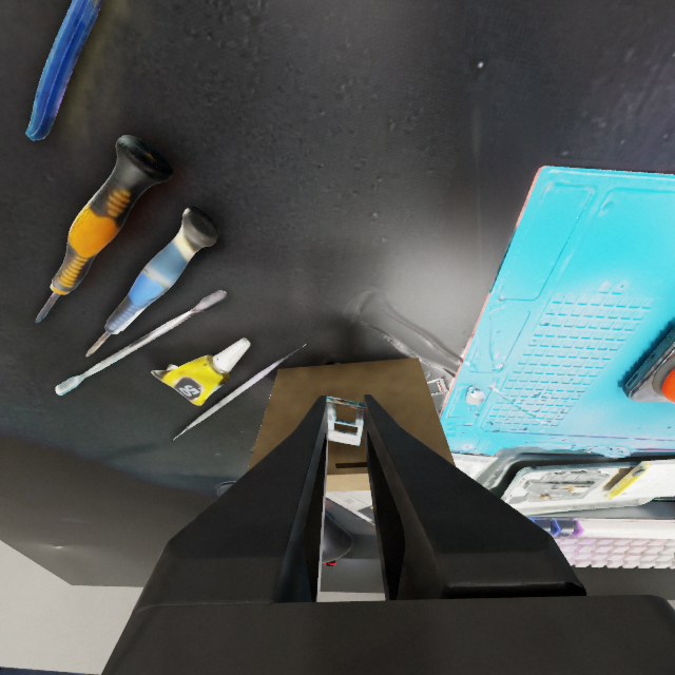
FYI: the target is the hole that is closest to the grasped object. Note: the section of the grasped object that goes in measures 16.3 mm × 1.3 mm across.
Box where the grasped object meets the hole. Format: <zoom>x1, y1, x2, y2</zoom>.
<zoom>280, 380, 410, 510</zoom>
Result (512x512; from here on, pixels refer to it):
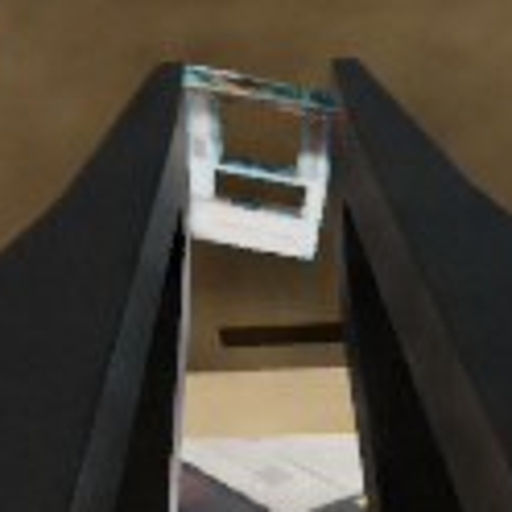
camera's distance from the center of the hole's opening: 14.8 cm
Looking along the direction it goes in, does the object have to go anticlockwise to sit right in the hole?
Yes
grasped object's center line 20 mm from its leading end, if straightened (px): (232, 141)
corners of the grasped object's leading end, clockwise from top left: (192, 227), (313, 251), (311, 261), (190, 237)
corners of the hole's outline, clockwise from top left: (217, 328), (356, 321), (358, 341), (216, 348)
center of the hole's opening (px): (286, 334)
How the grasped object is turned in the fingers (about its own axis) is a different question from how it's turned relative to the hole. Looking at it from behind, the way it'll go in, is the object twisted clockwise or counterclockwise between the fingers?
clockwise
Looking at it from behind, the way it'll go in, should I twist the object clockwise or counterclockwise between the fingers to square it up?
counterclockwise
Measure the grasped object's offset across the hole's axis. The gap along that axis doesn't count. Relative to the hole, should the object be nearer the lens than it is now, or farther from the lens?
Nearer
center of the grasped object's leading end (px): (251, 244)
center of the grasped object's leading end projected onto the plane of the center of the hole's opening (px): (257, 275)
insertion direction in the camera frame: [0.13, 0.82, 0.56]
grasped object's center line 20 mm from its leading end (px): (258, 168)
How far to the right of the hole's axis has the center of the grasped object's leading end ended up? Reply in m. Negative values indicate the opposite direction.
-0.0023
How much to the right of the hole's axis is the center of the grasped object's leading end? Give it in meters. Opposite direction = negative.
-0.0023
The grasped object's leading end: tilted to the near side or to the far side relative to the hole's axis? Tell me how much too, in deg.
12° to the far side
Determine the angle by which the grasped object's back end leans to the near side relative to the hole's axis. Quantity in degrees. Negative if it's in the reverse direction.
+12
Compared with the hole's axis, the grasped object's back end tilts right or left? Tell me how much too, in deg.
7° right
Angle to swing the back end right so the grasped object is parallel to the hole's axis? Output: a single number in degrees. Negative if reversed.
-7
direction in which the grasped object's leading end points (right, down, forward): [-0.02, 0.70, 0.71]
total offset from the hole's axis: 0.0091 m
